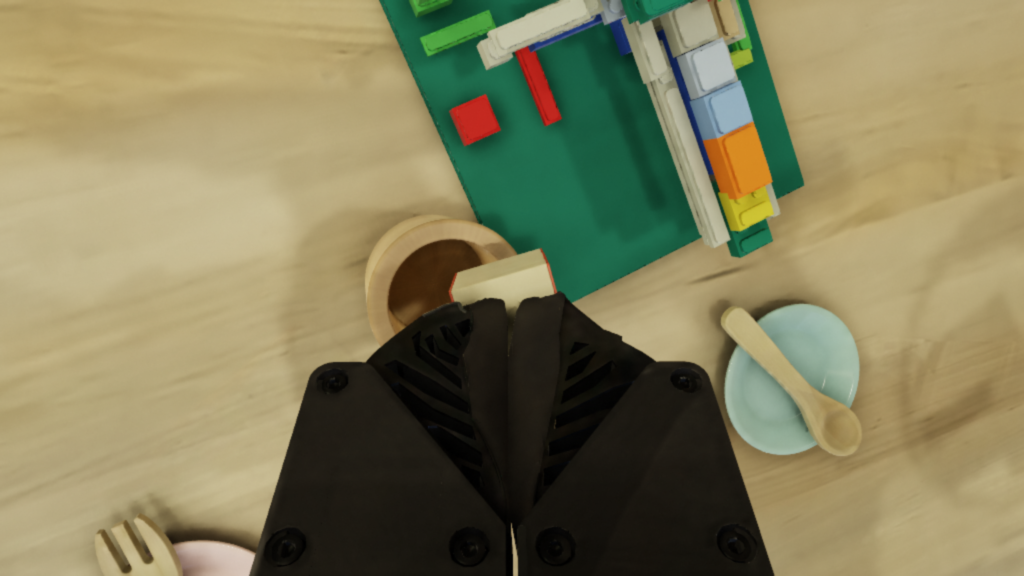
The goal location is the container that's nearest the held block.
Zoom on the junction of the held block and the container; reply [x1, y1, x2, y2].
[350, 140, 670, 460]
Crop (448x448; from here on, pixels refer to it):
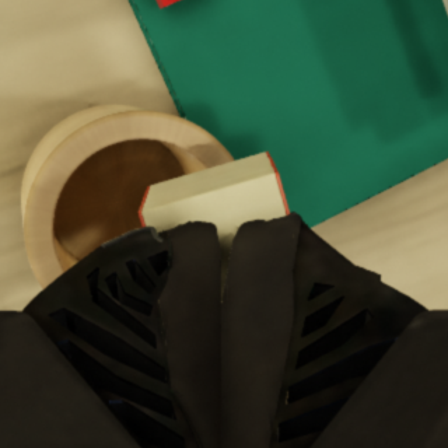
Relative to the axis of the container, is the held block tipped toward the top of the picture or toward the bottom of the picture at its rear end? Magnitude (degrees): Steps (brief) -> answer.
Leading end at [224, 224]
20 mm back along its center line: [226, 246]
If it were straight, that would be at [246, 239]
The difference has a component of 6.1 px toward the bottom of the picture
At about 4.48 px/mm, that's 6.1 / 4.48 = 1.4 mm
Its rear end leans asin(1.4 / 20) = 4° that way, so its leading end points toward the top of the picture
So: Down, 4 deg
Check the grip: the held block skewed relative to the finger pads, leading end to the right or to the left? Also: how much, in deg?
0 deg
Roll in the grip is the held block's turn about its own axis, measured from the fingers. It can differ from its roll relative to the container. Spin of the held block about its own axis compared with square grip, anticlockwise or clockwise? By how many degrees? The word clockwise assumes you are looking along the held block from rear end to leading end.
Anticlockwise, 16 deg
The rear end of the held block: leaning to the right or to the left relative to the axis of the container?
Left
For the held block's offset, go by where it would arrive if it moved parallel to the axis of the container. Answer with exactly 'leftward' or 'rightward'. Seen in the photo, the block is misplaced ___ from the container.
rightward
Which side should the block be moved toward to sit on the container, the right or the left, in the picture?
left
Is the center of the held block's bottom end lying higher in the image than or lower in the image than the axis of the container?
Higher
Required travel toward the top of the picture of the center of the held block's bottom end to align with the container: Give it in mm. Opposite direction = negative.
-1.9
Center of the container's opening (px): [142, 226]
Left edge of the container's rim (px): [52, 230]
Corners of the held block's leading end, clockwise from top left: [147, 186], [268, 150], [300, 262], [182, 296]
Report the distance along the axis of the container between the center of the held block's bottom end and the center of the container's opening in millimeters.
Hard to tell when looking along the axis: about 3 to 25 mm. A side view would settle it.
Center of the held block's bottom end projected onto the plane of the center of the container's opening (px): [212, 216]
